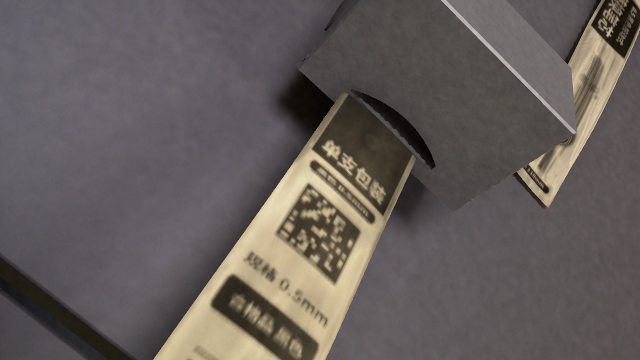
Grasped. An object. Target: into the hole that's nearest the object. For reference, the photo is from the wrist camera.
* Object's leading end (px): [381, 124]
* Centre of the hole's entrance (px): [398, 125]
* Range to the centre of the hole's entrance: 15.7 cm
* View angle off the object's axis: 37°
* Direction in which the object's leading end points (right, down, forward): [0.37, -0.60, 0.71]
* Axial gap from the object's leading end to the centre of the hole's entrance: 3 mm
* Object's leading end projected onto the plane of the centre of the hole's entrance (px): [384, 118]
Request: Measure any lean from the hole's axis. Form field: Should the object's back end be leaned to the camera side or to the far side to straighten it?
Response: The back end should be leaned 5° to the camera side.
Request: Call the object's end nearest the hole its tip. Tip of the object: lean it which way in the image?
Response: Left
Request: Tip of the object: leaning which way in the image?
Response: Right
